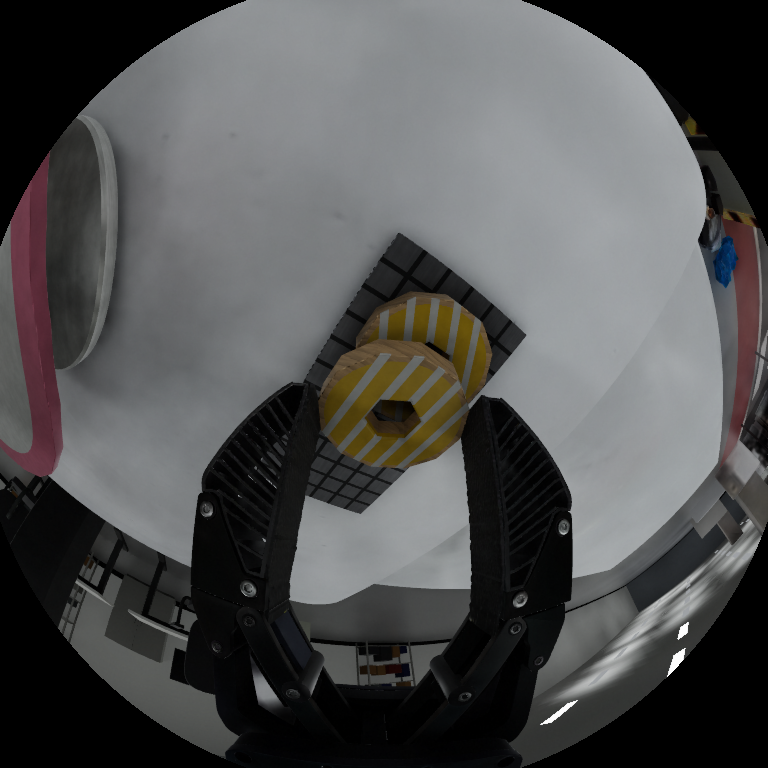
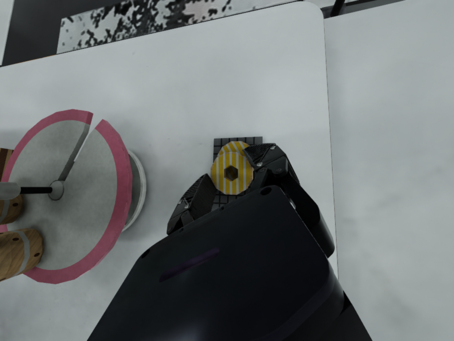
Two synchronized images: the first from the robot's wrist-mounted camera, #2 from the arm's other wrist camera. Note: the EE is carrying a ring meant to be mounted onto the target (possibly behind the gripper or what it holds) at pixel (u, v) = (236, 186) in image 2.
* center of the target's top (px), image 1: [373, 416]
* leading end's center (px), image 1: [393, 402]
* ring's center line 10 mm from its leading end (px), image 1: [393, 419]
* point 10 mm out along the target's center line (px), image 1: [374, 429]
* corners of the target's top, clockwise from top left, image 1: [399, 231], [527, 335], [360, 514], [254, 474]
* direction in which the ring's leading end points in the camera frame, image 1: [0.03, -0.57, 0.82]
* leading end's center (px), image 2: [232, 173]
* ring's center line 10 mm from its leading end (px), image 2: [230, 173]
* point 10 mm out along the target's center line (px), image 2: [235, 186]
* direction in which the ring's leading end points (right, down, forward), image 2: [0.24, -0.02, 0.97]
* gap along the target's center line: 14.7 mm
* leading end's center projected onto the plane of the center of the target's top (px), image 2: [234, 174]
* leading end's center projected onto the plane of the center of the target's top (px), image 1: [389, 384]
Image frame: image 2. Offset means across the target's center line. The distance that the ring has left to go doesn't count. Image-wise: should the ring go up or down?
Down
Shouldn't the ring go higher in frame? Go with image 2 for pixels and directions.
No
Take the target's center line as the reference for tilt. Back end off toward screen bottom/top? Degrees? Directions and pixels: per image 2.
Toward screen bottom, 8°
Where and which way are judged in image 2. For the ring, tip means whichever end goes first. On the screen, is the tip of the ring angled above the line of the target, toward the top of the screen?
Yes
